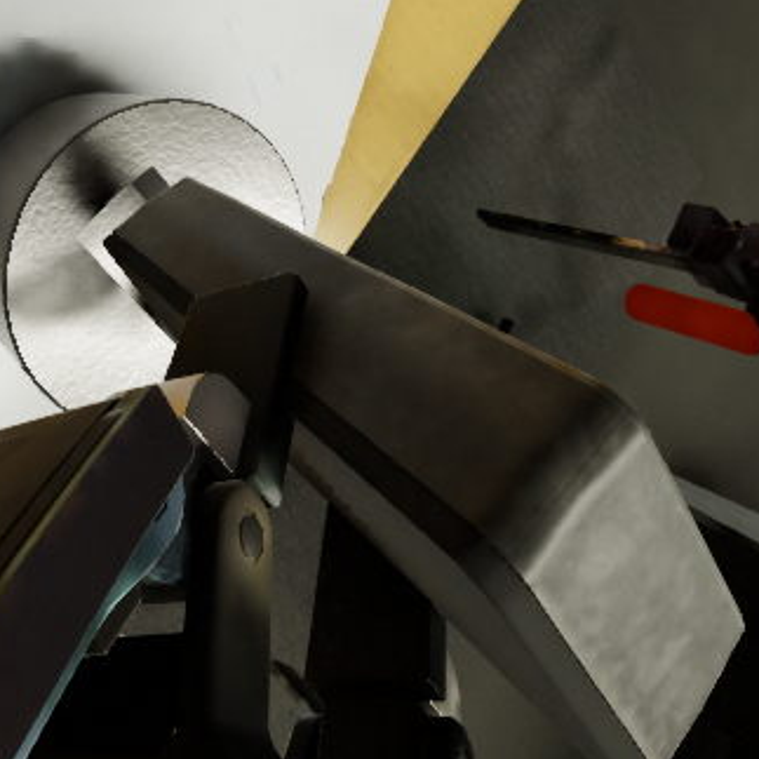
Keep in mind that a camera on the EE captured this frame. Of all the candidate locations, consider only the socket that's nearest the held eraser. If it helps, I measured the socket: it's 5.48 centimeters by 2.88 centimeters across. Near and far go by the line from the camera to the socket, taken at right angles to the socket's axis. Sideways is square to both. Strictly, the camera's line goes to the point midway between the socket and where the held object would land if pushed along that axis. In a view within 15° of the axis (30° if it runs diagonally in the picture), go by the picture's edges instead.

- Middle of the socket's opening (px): (172, 265)
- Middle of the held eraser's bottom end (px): (189, 274)
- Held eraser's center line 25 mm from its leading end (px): (232, 307)
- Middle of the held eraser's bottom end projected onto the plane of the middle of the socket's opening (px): (158, 259)
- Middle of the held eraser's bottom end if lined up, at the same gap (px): (203, 280)

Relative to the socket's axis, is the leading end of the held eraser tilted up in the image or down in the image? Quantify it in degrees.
5.3° up

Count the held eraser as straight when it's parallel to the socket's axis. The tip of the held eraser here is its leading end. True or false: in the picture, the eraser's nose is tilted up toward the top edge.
True

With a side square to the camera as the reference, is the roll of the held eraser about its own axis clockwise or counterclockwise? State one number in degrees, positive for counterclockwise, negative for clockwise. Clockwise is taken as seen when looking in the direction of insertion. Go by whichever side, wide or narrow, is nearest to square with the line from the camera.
-13.9

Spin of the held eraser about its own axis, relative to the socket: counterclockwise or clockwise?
Clockwise

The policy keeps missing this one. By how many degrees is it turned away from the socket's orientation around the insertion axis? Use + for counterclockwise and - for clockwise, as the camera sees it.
-4.1°

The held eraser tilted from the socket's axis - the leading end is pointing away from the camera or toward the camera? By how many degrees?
1.1° away

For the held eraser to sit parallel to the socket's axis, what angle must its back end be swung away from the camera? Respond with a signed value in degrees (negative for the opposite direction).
1.1

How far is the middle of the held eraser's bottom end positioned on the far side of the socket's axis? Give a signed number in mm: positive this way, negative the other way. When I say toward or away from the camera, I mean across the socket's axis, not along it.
-4.8

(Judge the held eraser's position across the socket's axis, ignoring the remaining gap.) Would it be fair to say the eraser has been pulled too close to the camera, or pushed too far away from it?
pulled
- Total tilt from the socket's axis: 5.5°
